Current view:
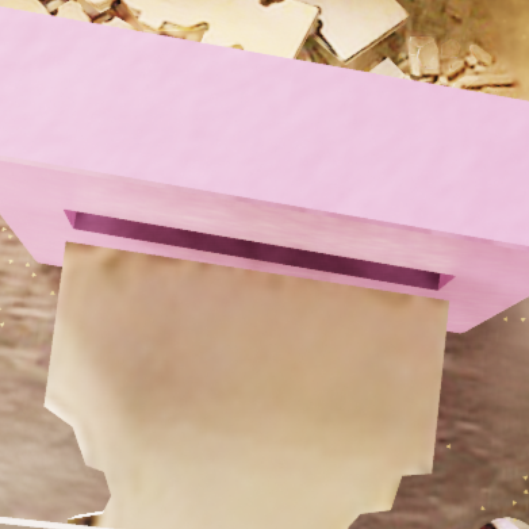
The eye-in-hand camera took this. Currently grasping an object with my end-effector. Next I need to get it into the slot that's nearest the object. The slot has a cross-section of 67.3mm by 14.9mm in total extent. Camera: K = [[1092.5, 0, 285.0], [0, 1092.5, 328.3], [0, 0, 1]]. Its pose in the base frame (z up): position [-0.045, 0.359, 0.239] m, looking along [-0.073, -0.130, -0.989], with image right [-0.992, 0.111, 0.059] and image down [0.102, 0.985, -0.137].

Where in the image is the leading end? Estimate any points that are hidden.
(257, 276)
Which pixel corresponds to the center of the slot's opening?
(259, 251)
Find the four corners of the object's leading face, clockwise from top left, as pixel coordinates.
(66, 238), (449, 298), (434, 310), (73, 254)
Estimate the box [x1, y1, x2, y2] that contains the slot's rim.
[62, 208, 456, 290]
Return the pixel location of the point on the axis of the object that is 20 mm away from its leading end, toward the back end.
(240, 391)
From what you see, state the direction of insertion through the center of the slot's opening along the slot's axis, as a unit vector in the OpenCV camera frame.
[0.15, -0.98, 0.14]
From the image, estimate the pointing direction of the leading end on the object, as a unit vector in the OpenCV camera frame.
[0.14, -0.98, 0.16]
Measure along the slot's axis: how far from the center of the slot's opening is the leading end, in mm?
5 mm
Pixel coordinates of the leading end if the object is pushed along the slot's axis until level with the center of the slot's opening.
(262, 247)
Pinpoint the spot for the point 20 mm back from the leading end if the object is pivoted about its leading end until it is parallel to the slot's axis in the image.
(239, 391)
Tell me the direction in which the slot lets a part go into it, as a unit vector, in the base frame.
[-0.26, -0.96, 0.00]
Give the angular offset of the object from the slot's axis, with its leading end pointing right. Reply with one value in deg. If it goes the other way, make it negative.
-1
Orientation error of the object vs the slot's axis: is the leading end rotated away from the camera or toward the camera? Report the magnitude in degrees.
away, 1°
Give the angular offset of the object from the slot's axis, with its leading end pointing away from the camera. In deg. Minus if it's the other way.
1
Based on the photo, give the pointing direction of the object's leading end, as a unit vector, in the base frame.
[-0.25, -0.97, -0.01]
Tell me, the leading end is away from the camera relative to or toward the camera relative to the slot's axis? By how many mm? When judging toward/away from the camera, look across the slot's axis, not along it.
toward, 4 mm
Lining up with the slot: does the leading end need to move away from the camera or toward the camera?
away
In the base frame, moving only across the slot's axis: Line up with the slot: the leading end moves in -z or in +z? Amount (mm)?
-z, 4 mm
